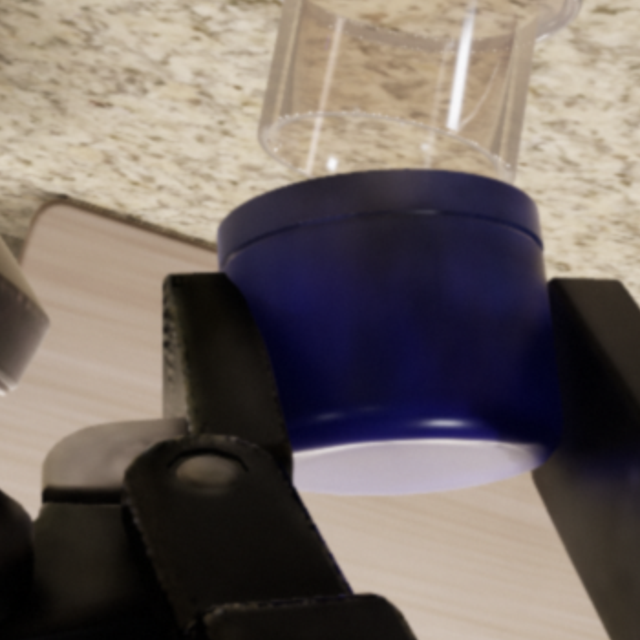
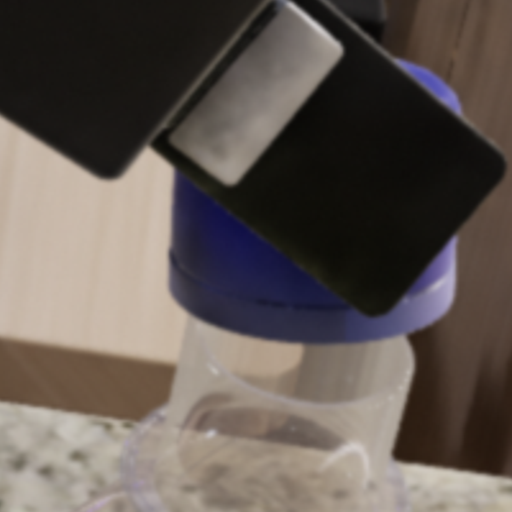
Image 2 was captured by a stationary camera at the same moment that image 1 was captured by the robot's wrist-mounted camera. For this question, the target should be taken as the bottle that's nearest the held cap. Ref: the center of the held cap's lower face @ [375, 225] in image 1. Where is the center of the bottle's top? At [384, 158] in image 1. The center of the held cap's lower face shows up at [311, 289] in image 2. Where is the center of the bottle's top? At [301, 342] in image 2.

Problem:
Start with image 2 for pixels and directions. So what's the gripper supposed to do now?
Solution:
Tilt the held cap's back end 10.2° to the right and 10.4° nearer to the camera, pivoting on its leading end. Then guide it straight on.
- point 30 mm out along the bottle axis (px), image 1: [331, 462]
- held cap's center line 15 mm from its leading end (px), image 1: [390, 378]
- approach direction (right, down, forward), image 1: [0.22, -0.91, 0.34]
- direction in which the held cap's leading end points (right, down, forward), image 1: [-0.02, -0.91, 0.42]
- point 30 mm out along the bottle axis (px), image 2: [358, 108]
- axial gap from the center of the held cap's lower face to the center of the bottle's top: 7 mm
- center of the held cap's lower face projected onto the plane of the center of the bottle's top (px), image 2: [298, 341]
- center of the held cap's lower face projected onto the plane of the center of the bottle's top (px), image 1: [387, 158]
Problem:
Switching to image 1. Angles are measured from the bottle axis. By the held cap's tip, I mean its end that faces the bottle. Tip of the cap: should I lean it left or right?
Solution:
Right.
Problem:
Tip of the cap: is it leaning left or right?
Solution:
Left.
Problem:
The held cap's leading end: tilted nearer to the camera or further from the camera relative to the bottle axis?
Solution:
further
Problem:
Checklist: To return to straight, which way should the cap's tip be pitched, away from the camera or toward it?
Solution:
The tip should be pitched 2.9° toward the camera.
